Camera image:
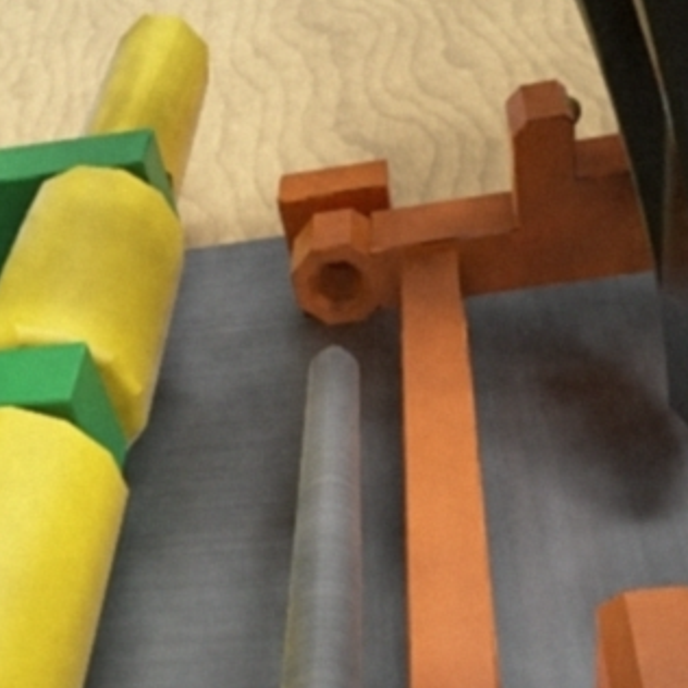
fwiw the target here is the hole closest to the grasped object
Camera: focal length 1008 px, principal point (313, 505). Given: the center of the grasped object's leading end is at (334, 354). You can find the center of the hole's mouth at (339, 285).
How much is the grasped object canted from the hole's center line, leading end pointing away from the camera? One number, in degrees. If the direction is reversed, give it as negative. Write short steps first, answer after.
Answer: If it were straight, the grasped object would be seen about 39° from end-on
It's seen about 24° from end-on
Its rear end leans 39 - 24 = 15° closer to the camera, so its leading end points farther from the camera
Answer: 15
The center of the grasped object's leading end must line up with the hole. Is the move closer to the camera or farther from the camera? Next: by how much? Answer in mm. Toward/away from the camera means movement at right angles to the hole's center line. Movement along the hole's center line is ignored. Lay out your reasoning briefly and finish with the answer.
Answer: Leading end at (334, 354), hole at (339, 285)
Gap along the axis ≈ 19.6 mm
Pushed straight in, it lands at (338, 264)
Its miss has a component of 21.8 px closer to the camera
Scale that way ≈ 6.06 px/mm
Offset = 21.8 / 6.06 = 3.6 mm
Answer: farther, 3.6 mm
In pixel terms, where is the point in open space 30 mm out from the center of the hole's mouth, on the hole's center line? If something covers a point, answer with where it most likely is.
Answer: (332, 432)
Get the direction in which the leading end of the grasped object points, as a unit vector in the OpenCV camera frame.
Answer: [0.03, -0.54, 0.84]
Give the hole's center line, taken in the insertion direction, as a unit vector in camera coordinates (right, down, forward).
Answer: [0.04, -0.74, 0.68]
